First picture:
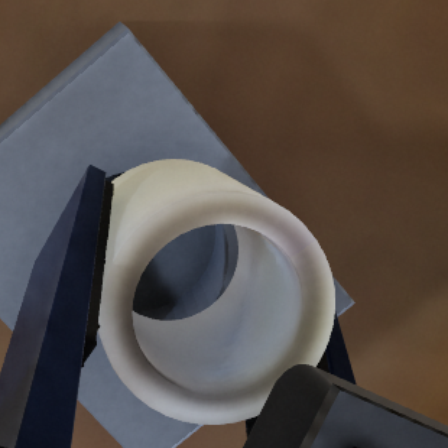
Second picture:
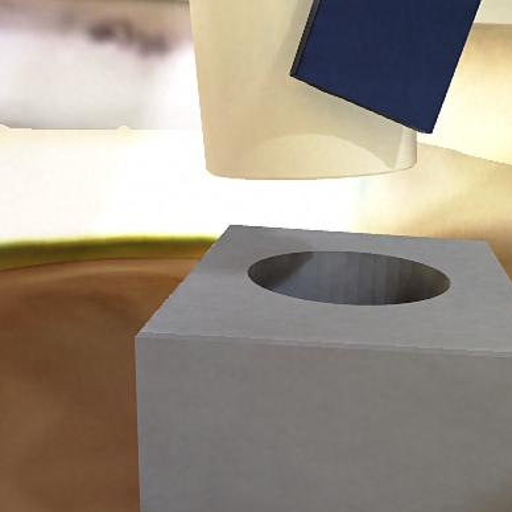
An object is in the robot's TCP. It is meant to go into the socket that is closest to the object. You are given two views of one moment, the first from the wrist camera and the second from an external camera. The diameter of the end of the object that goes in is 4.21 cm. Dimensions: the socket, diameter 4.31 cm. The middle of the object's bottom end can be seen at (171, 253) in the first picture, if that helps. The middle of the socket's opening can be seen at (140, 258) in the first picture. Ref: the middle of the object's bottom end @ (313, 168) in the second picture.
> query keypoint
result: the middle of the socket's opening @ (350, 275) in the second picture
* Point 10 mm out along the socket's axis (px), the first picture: (143, 269)
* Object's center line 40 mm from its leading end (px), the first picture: (211, 299)
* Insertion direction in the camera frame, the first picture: [-0.08, -0.25, 0.96]
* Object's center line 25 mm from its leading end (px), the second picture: (305, 37)
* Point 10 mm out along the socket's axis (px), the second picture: (352, 229)
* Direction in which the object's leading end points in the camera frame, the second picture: [0.02, 0.96, 0.29]
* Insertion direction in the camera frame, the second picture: [-0.08, 0.95, 0.30]
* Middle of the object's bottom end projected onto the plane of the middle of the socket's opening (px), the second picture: (309, 274)
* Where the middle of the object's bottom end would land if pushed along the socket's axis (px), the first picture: (162, 229)
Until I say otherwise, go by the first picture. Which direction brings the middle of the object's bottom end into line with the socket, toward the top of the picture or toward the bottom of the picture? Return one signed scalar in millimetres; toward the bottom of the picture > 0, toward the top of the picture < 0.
7
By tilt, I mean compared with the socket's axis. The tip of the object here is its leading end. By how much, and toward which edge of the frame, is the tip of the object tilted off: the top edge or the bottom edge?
2.6° toward the bottom edge
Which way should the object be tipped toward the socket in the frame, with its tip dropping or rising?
rising
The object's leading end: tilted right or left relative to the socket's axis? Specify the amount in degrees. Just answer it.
Left, 5.3°
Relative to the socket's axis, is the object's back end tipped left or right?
Right
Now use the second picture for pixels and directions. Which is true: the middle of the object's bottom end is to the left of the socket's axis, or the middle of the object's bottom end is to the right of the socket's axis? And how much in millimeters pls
Left, 9 mm
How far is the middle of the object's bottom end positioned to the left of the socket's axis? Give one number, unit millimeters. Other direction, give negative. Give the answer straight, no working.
9
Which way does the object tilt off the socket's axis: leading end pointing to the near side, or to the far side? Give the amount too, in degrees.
Near side, 1.6°
